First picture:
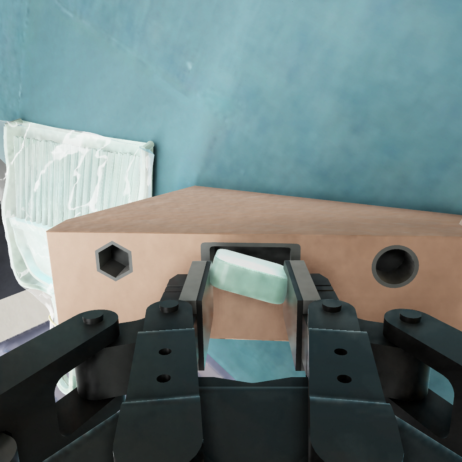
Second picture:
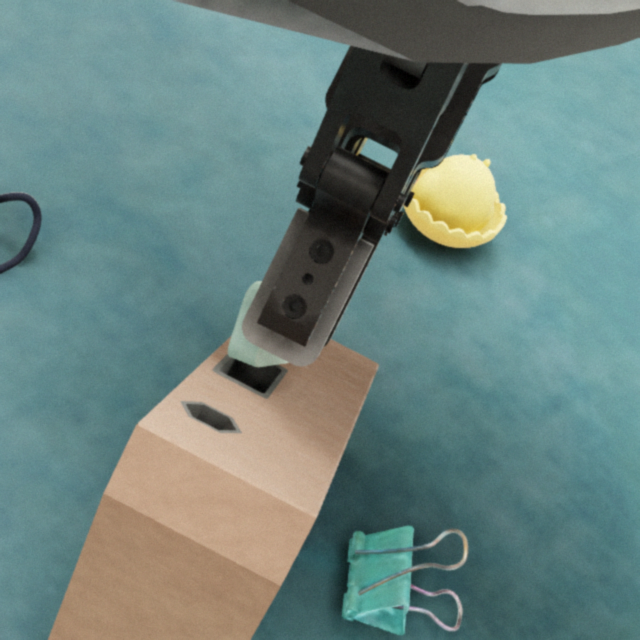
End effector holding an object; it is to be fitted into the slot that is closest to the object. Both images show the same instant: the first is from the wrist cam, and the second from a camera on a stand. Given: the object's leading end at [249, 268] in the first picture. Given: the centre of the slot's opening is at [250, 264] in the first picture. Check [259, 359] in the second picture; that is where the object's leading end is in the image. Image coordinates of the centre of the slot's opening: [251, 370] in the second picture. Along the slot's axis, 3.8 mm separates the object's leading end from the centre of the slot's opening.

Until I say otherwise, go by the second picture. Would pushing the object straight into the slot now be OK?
Not yet. Swing the object's tail end 9° to the right and 4° toward the viewer, pivoting on its leading end. Roll it 16° anticlockwise, as seen from its tail end. Then guide it straight in.

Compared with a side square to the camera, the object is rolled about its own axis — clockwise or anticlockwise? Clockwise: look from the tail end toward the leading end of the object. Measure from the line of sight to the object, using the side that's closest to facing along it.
clockwise
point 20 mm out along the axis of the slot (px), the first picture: [246, 284]
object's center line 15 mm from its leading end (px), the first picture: [249, 277]
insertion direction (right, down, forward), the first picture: [0.10, -0.27, 0.96]
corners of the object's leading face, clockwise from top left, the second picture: [224, 355], [262, 351], [291, 362], [255, 367]
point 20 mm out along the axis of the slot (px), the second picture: [282, 308]
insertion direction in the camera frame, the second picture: [-0.44, 0.87, 0.21]
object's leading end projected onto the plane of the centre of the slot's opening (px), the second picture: [253, 371]
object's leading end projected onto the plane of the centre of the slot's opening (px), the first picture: [249, 265]
